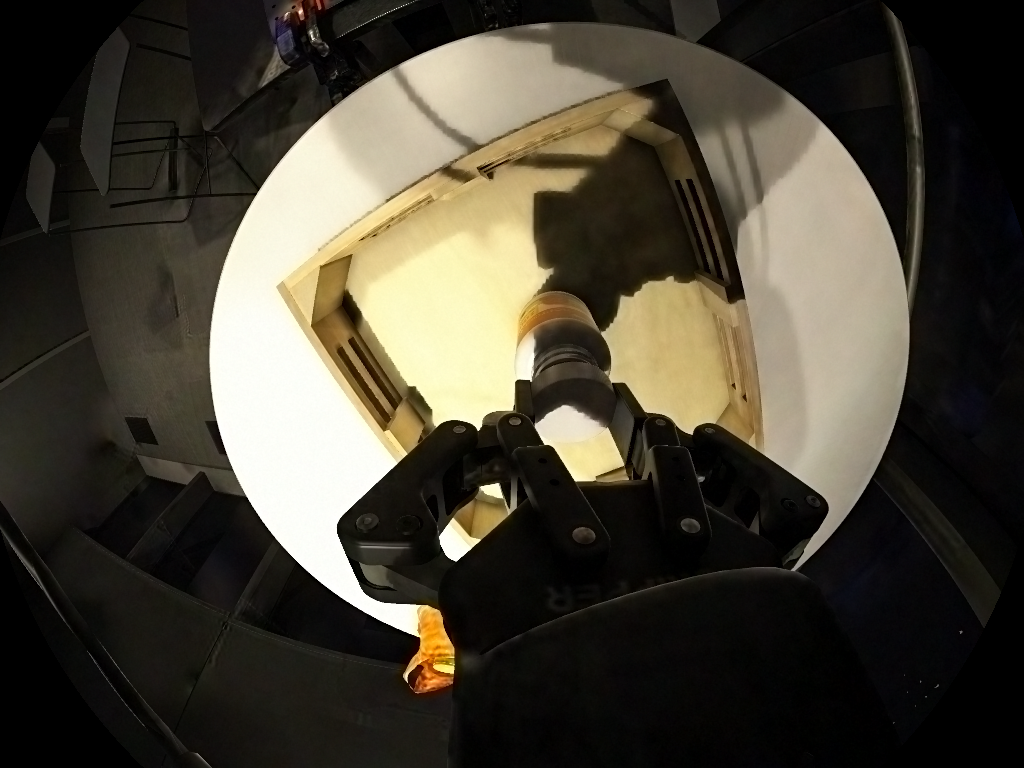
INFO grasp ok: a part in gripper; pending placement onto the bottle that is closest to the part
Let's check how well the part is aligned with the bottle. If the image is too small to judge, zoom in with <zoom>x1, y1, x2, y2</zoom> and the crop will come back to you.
<zoom>500, 300, 660, 460</zoom>
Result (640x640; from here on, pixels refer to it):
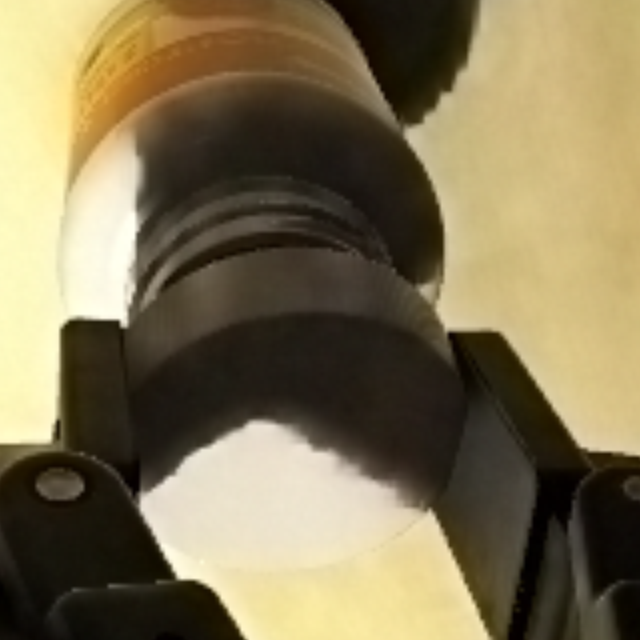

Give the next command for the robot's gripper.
Swing the part's tail end 11 deg toward the viewer, pivoting on its leading end. Shift the part 5.3 mm away from the viewer. Then push it straight on.

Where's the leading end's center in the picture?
(280, 388)

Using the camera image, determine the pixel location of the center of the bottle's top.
(271, 356)

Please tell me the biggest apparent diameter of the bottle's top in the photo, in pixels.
272

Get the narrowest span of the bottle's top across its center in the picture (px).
237

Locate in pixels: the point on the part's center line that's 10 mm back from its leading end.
(291, 447)

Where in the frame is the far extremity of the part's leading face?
(303, 506)

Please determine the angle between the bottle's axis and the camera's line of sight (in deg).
29

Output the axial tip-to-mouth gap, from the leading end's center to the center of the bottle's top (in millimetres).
17.3

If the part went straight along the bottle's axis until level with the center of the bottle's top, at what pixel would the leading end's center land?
(267, 320)
